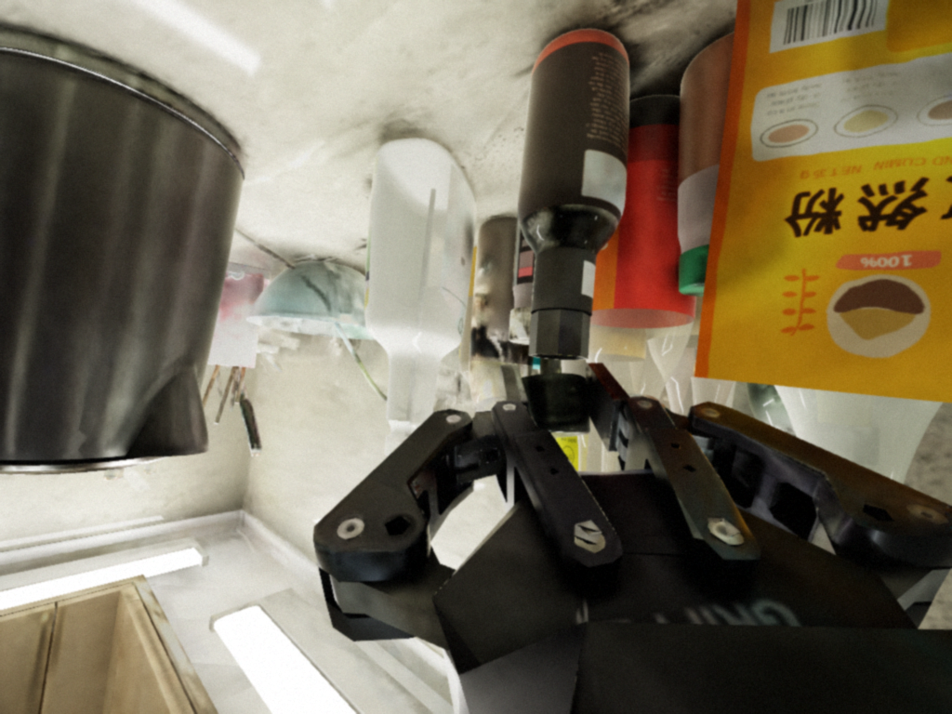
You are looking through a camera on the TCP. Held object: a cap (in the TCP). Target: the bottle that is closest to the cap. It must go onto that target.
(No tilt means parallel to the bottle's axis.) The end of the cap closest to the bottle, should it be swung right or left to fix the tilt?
It should be swung right.
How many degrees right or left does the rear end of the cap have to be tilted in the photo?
8° left.
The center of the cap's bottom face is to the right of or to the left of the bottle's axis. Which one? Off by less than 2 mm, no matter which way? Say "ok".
Left
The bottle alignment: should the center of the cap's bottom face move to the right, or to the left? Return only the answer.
Right
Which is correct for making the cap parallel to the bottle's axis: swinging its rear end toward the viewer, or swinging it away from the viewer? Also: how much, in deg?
10° away
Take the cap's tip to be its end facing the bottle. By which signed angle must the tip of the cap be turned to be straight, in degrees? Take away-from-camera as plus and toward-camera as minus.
-10°
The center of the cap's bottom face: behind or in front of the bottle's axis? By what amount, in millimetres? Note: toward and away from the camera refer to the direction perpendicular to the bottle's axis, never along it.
Hard to tell from this view: probably between 28 mm in front and 5 mm in front. A closer look or another angle would help.
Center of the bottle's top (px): (557, 357)
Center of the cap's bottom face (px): (548, 381)
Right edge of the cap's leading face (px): (586, 378)
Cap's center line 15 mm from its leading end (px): (551, 414)
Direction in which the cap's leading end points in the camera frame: [-0.03, -0.96, 0.27]
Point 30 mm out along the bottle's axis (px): (553, 418)
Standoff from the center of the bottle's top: 12 mm
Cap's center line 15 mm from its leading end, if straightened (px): (546, 414)
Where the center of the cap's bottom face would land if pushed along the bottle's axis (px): (549, 354)
